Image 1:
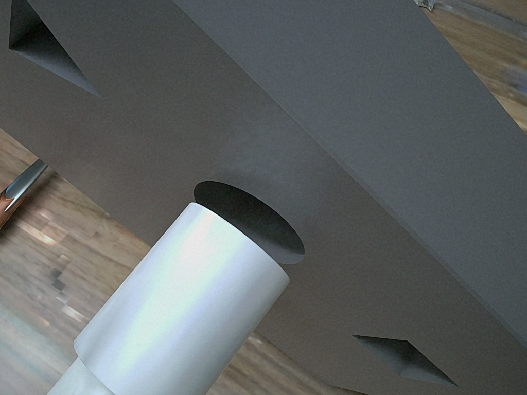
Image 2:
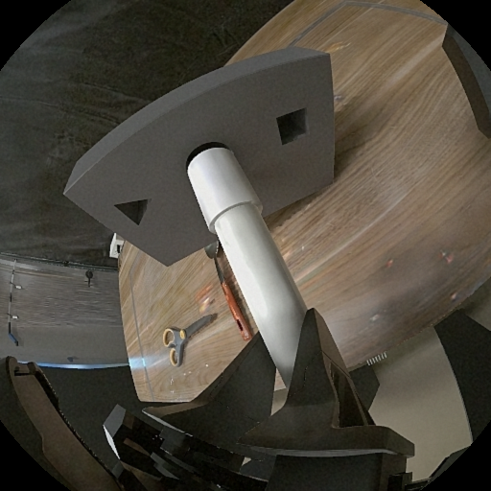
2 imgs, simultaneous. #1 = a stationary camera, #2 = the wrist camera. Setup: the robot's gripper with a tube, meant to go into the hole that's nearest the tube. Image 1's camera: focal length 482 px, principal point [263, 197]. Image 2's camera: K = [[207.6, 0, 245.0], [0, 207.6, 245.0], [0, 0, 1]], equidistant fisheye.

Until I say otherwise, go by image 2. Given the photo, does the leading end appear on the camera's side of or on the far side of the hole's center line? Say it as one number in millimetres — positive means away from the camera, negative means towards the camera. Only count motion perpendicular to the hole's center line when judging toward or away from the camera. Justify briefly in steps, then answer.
Image 2: leading end at [211, 166], hole at [210, 164]
Image 1: leading end at [239, 242], hole at [247, 225]
Let g be the gap along the axis, d the offset away from image 2's camera, and s the offset to the right in image 2
s ≈ 0.0 mm
In image 2 it looks 1.7 mm out along the axis: 0.57 g + 0.82 d = 1.7
In image 1 it looks 5.0 mm out along the axis: 0.93 g + 0.35 d + 0.14 s = 5.0
Solving: g = 6.2 mm, d = -2.3 mm
Answer: -2.3
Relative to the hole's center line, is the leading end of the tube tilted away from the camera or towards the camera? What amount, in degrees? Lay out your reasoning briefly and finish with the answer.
Leading end at [211, 166]
50 mm back along its center line: [240, 227]
If it were straight, that would be at [235, 218]
The difference has a component of 12.8 px away from the camera
At about 1.12 px/mm, that's 12.8 / 1.12 = 11.4 mm
Its rear end leans asin(11.4 / 50) = 13° that way, so its leading end points towards the camera
Answer: Towards, 13°
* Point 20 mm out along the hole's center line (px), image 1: [207, 284]
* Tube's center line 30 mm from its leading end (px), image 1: [166, 335]
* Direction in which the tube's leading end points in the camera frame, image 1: [0.61, -0.76, 0.23]
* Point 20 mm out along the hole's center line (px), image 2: [218, 180]
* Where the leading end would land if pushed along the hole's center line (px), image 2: [209, 161]
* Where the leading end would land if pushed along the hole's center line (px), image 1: [251, 224]
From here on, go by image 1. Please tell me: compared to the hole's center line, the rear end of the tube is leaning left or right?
Left
